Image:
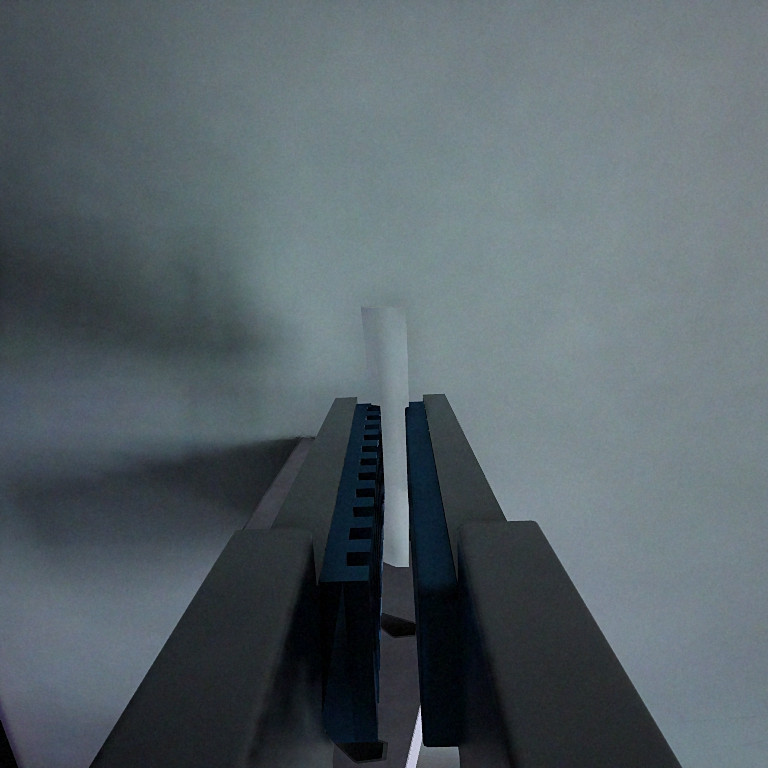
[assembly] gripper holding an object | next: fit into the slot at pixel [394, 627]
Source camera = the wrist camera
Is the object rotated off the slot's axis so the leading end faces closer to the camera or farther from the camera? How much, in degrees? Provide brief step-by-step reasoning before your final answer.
Leading end at (395, 564)
30 mm back along its center line: (387, 419)
If it were straight, that would be at (402, 439)
The difference has a component of 22.5 px farther from the camera
At about 4.23 px/mm, that's 22.5 / 4.23 = 5.3 mm
Its tail end leans asin(5.3 / 30) = 10° that way, so its leading end points closer to the camera
Answer: Closer, 10°

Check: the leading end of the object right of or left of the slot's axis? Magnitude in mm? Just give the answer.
Left, 0.5 mm

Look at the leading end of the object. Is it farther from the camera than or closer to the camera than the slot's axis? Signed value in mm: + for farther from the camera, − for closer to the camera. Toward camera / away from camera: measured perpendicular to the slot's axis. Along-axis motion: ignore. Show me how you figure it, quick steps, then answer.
Leading end at (395, 564), slot at (394, 627)
Gap along the axis ≈ 7.7 mm
Pushed straight in, it lands at (394, 589)
Its miss has a component of 37.7 px farther from the camera
Scale that way ≈ 4.96 px/mm
Offset = 37.7 / 4.96 = 7.6 mm
Answer: 7.6

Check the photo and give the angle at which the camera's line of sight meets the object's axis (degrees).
47°

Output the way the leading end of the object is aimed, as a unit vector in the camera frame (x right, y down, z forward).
[0.05, 0.90, 0.43]
